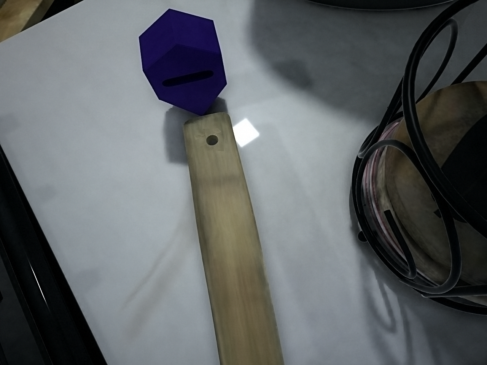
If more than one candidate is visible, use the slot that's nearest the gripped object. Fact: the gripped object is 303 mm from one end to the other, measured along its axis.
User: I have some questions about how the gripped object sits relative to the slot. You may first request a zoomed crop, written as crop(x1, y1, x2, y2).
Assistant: crop(30, 20, 310, 300)
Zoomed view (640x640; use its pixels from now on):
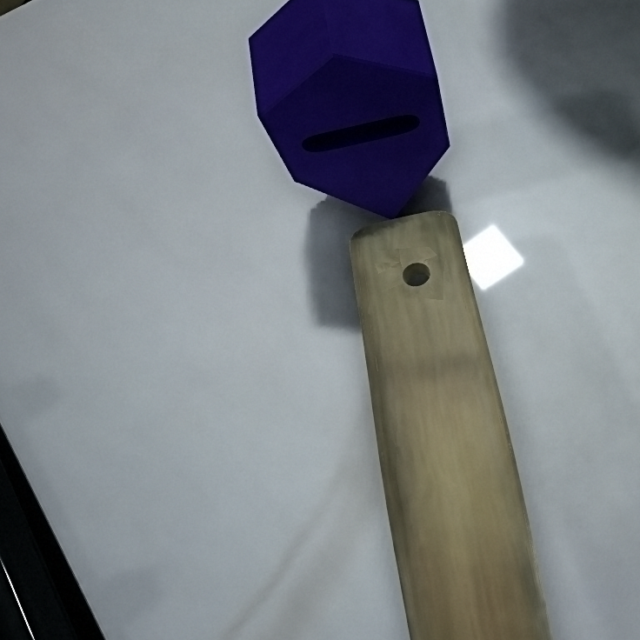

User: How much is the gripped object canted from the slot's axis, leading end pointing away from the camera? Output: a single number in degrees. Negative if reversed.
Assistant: 7

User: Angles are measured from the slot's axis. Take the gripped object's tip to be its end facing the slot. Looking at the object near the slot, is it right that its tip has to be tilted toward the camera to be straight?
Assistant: Yes

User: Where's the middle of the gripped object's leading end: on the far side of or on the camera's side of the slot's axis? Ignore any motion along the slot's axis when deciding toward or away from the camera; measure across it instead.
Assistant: Far side

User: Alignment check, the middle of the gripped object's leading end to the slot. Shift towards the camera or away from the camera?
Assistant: Towards
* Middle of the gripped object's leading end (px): x=401, y=223
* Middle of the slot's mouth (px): x=361, y=134
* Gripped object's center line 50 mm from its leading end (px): x=437, y=406
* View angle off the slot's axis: 48°
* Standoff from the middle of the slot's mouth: 16 mm
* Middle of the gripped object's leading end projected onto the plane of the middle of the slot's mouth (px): x=390, y=169
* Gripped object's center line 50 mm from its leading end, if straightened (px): x=440, y=416
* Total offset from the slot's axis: 15 mm
